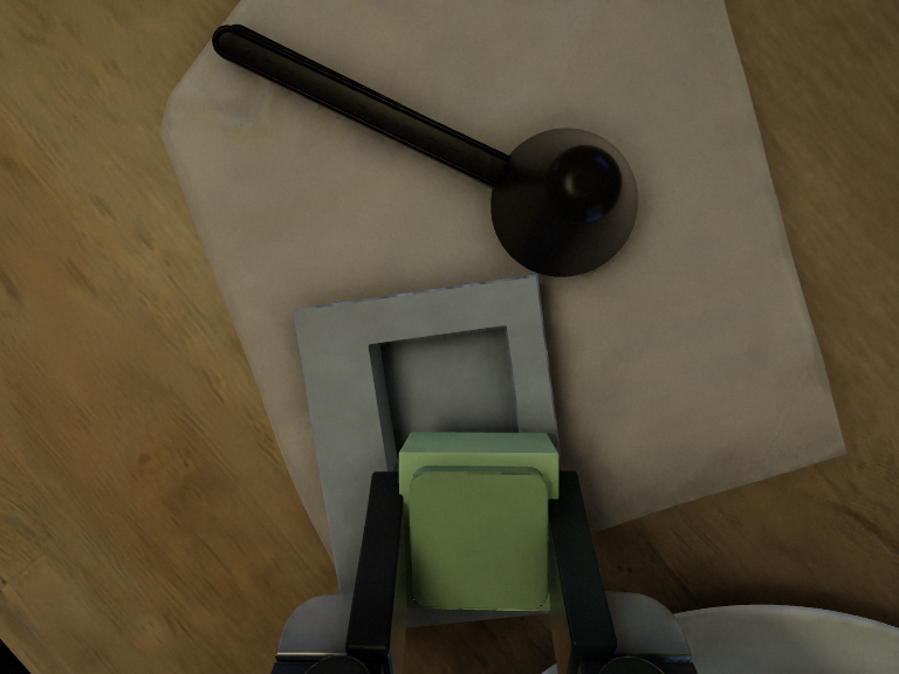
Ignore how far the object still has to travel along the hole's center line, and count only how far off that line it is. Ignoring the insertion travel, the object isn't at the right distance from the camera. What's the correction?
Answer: Bring it closer to the camera.
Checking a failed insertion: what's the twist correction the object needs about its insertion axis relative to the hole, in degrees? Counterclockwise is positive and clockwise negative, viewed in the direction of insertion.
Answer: 8°
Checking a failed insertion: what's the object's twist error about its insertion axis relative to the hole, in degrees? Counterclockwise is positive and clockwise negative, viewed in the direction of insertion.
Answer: -8°
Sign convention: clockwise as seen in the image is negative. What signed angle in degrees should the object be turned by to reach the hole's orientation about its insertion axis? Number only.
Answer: 8
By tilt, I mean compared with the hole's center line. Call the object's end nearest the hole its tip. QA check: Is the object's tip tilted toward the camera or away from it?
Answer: The tip is tilted 3° away from the camera.
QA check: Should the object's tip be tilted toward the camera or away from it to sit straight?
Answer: The tip should be tilted 3° toward the camera.
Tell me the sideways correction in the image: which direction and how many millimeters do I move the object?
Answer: Left, 9.9 mm
